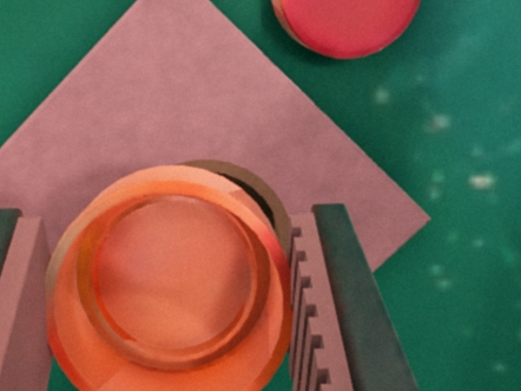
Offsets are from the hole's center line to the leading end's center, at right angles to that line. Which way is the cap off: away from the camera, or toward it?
toward
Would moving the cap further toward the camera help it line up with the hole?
No
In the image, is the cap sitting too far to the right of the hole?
No
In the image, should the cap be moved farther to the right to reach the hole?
Yes
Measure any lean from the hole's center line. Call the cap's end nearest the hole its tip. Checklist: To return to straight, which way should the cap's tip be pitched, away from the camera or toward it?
The tip should be pitched 9° toward the camera.
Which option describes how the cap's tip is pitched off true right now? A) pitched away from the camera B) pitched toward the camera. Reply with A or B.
A
